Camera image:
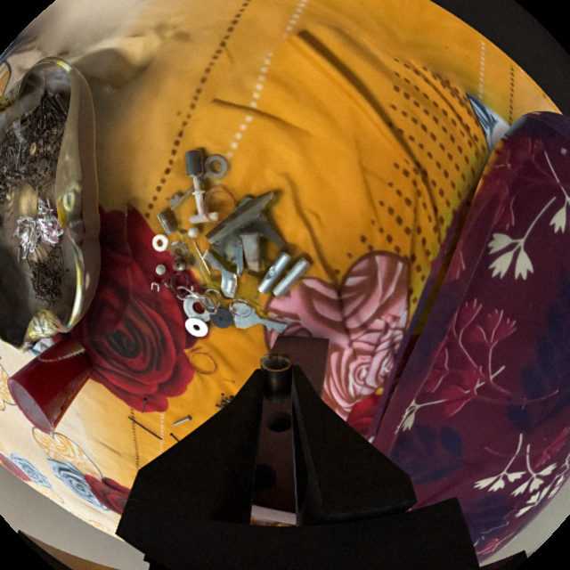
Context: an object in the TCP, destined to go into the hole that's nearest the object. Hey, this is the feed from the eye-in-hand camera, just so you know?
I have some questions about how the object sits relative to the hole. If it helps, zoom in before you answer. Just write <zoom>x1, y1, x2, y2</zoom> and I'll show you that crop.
<zoom>220, 350, 340, 470</zoom>
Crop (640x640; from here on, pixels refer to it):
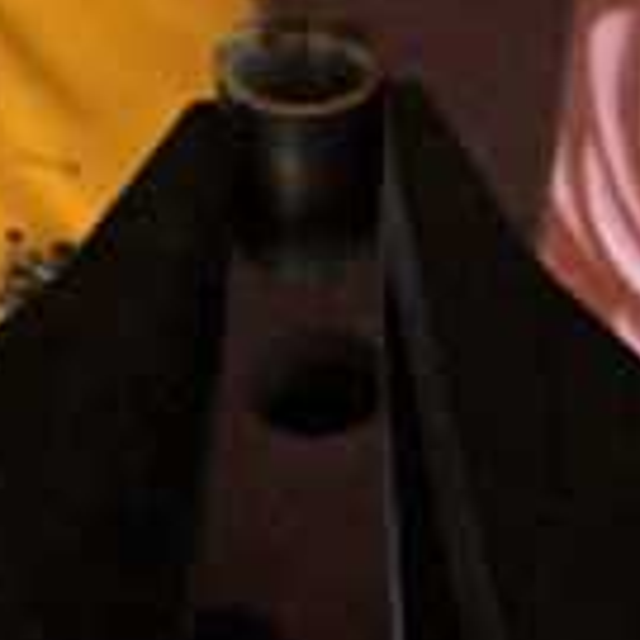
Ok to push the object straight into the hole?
No. Move the object 5 mm away from the camera. Then slide it straight in.
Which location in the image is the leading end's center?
[306, 224]
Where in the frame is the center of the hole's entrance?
[316, 378]
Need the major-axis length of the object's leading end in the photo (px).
160 px
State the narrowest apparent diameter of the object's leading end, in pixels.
112 px
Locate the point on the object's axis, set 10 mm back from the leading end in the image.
[304, 146]
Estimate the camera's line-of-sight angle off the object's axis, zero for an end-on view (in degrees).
44.1°
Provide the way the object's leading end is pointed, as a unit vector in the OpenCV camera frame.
[0.00, 0.93, 0.37]
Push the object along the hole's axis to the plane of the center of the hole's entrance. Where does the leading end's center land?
[318, 412]
